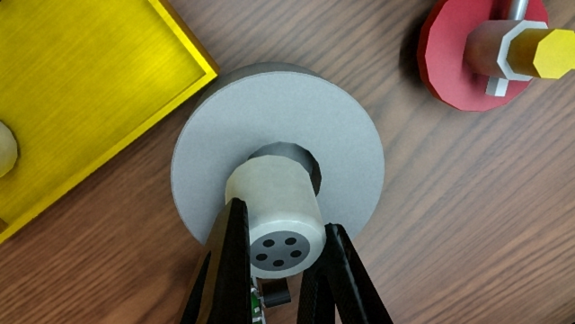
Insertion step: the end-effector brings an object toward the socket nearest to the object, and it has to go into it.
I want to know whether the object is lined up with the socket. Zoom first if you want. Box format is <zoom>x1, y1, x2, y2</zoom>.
<zoom>160, 50, 380, 270</zoom>
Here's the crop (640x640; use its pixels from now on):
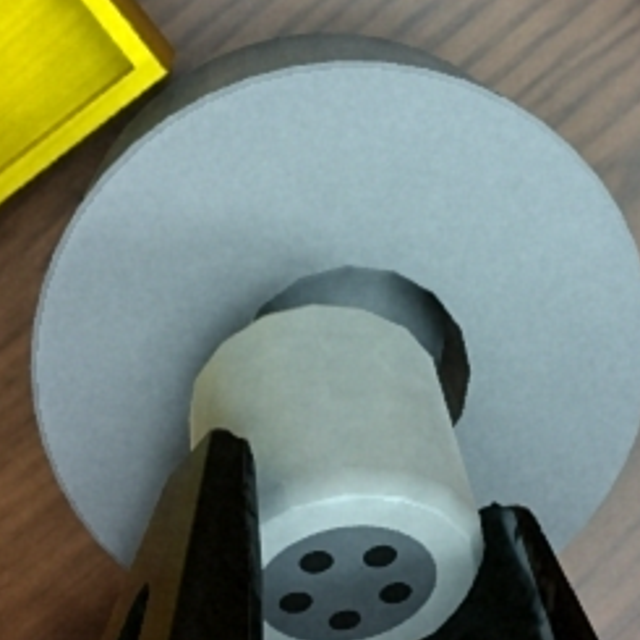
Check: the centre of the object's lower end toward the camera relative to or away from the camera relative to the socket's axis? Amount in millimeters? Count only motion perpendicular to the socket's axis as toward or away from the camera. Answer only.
toward, 4.6 mm
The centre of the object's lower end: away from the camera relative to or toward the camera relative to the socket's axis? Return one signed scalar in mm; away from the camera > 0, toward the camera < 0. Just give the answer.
-4.6
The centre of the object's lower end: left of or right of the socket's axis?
left
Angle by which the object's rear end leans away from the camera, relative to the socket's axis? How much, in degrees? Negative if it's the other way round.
19
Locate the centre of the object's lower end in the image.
(313, 391)
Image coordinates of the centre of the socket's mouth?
(352, 381)
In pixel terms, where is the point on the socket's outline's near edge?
(327, 268)
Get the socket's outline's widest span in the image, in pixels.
241 px
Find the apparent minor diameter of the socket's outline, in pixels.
218 px
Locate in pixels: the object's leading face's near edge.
(290, 300)
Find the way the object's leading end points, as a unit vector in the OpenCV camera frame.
[-0.15, -0.63, 0.77]
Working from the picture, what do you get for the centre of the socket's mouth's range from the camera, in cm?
15.0 cm
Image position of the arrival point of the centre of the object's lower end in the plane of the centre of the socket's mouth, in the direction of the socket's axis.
(307, 358)
